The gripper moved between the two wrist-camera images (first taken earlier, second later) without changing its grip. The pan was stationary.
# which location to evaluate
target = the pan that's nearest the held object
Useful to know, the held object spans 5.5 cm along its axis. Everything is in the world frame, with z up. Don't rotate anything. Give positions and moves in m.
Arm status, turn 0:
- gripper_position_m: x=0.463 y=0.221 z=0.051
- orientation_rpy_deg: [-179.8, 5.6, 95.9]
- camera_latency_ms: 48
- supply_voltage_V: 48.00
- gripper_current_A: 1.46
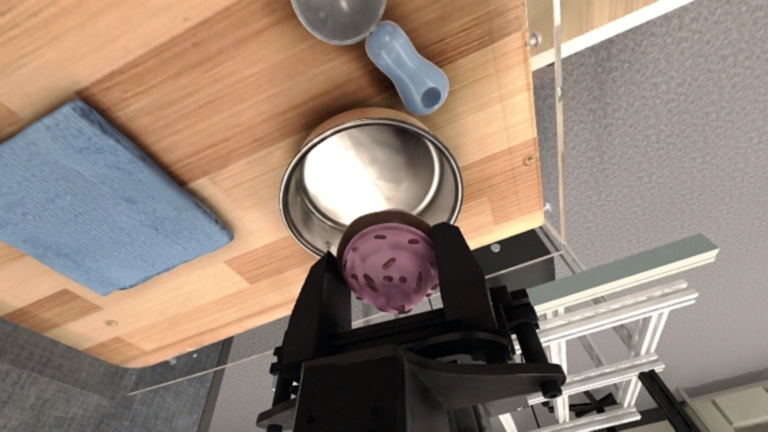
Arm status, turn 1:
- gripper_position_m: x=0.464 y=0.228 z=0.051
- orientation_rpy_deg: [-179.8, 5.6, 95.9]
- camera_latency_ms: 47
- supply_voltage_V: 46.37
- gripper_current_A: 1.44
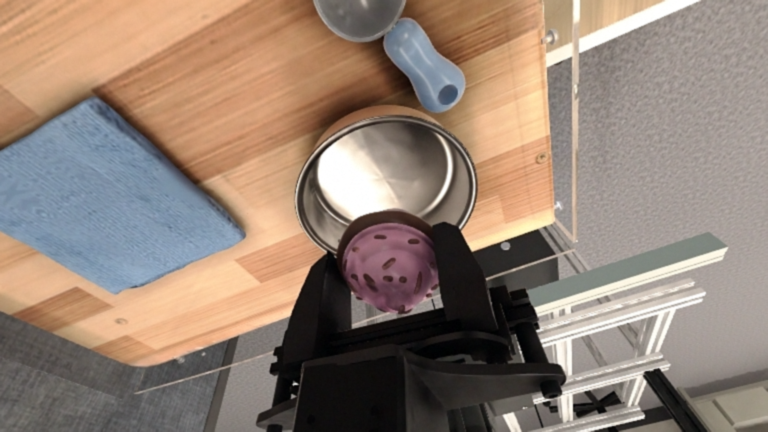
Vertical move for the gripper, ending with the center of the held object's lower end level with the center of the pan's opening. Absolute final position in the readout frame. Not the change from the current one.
x=0.464 y=0.228 z=0.041
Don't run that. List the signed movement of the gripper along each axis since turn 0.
x=0.001 y=0.007 z=0.000
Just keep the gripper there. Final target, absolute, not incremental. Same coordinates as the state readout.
x=0.464 y=0.228 z=0.051
